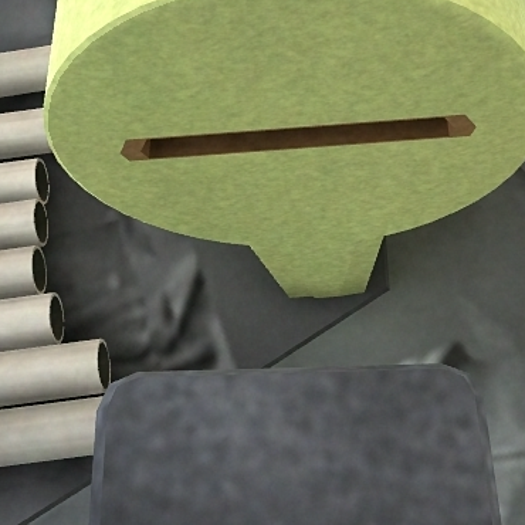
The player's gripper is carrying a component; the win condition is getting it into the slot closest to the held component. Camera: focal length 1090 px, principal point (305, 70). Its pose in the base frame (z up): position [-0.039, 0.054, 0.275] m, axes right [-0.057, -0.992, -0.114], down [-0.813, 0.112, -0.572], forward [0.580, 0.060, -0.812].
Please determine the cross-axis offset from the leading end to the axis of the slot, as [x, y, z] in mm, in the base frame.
[0.0, -0.2, -15.0]
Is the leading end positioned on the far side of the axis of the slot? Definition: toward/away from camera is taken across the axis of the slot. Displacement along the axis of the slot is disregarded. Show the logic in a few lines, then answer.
Leading end at (290, 367), slot at (296, 138)
Gap along the axis ≈ 51.6 mm
Pushed straight in, it lands at (285, 96)
Its miss has a component of 42.3 px to the near side
Scale that way ≈ 2.85 px/mm
Offset = 42.3 / 2.85 = 14.8 mm
=> no
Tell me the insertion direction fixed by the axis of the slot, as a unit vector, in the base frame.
[1.00, -0.03, 0.00]
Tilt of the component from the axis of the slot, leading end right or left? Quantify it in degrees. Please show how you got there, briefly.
Leading end at (290, 367)
20 mm back along its center line: (295, 499)
If it were straight, that would be at (293, 499)
The difference has a component of 2.1 px right
At about 6.8 px/mm, that's 2.1 / 6.8 = 0.3 mm
Its rear end leans asin(0.3 / 20) = 1° that way, so its leading end points left
=> 1 degree left
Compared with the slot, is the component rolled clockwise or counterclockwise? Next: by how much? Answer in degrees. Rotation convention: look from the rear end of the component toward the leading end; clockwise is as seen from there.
8 degrees clockwise
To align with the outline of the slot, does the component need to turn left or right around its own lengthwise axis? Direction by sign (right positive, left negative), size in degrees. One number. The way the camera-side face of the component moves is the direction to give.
-8
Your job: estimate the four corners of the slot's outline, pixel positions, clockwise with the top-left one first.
(137, 140), (455, 116), (454, 136), (145, 158)
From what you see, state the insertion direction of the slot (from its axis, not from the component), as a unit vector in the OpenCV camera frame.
[-0.03, -0.82, 0.58]
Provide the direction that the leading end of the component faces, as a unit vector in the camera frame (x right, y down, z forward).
[-0.04, -0.81, 0.58]
